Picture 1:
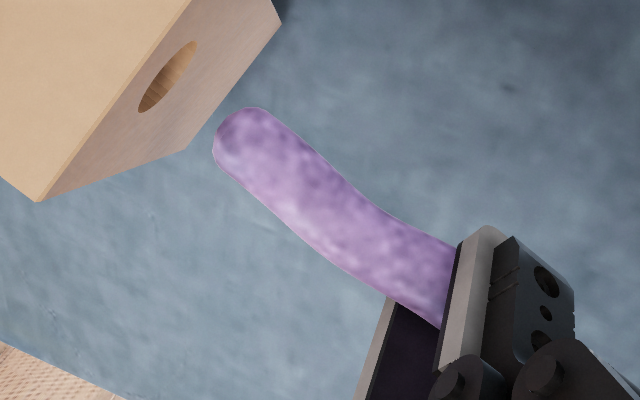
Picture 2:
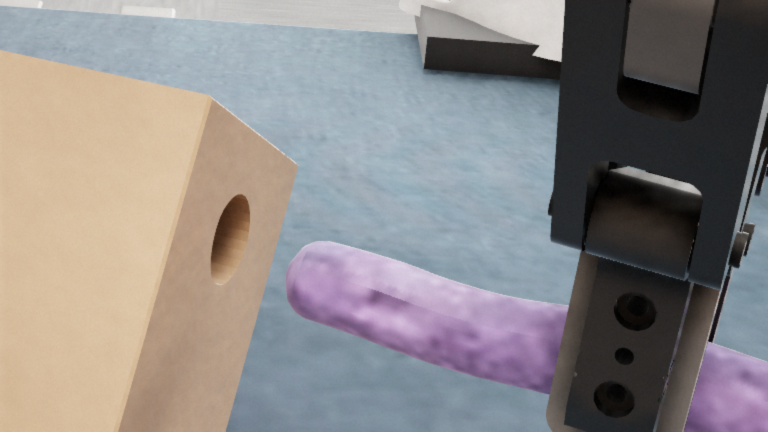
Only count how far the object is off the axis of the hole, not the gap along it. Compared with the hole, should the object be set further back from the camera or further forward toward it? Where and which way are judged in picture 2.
Further back
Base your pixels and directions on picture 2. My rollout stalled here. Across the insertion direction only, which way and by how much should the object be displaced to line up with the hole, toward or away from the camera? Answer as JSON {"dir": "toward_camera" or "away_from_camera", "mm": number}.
{"dir": "away_from_camera", "mm": 0.7}
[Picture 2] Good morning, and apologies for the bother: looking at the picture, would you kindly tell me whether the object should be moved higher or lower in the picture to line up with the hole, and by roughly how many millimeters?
Higher, by 2.8 mm
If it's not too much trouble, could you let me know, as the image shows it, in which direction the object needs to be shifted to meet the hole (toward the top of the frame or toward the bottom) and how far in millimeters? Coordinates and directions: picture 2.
Toward the top of the frame, 2.8 mm
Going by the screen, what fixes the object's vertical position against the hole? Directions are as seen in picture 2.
Bring it higher
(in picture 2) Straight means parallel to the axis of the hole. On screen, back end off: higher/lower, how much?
Lower, 4°
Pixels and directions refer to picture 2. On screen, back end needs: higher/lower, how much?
Higher, 4°
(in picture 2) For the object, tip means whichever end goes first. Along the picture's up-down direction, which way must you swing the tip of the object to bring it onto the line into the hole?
Downward
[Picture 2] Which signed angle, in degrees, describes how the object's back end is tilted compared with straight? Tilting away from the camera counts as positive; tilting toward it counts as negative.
-2°
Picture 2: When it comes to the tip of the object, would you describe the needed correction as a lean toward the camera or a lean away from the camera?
Toward
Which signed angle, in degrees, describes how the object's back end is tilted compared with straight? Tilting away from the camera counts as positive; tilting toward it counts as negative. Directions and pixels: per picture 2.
-2°
